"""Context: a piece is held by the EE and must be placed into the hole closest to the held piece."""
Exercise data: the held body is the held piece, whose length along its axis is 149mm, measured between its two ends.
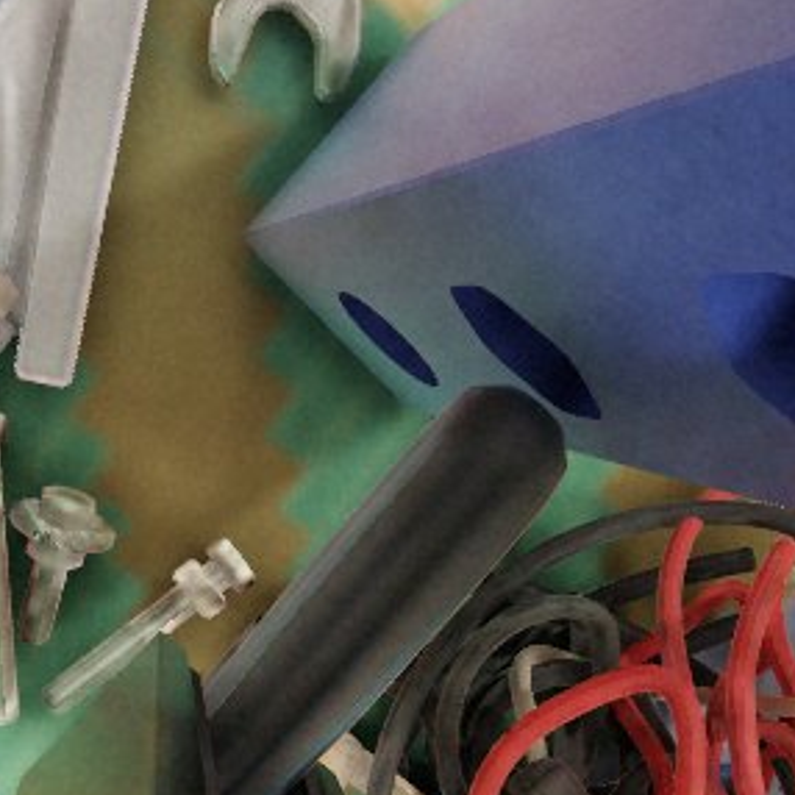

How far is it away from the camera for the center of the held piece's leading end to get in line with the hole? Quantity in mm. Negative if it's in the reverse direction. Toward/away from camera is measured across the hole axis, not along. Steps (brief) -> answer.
Leading end at [536, 407], hole at [524, 353]
Gap along the axis ≈ 4.2 mm
Pushed straight in, it lands at [564, 376]
Its miss has a component of 10.1 px closer to the camera
Scale that way ≈ 2.52 px/mm
Offset = 10.1 / 2.52 = 4.0 mm
So: 4.0

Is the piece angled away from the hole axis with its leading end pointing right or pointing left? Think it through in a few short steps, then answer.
Leading end at [536, 407]
30 mm back along its center line: [343, 631]
If it were straight, that would be at [336, 625]
The difference has a component of 8.5 px right
At about 9.64 px/mm, that's 8.5 / 9.64 = 0.9 mm
Its back end leans asin(0.9 / 30) = 2° that way, so its leading end points left
So: Left

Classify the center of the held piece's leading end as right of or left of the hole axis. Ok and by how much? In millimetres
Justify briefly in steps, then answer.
Leading end at [536, 407], hole at [524, 353]
Gap along the axis ≈ 4.2 mm
Pushed straight in, it lands at [564, 376]
Its miss has a component of 45.0 px right
Scale that way ≈ 9.7 px/mm
Offset = 45.0 / 9.7 = 4.6 mm
So: Right, 4.6 mm
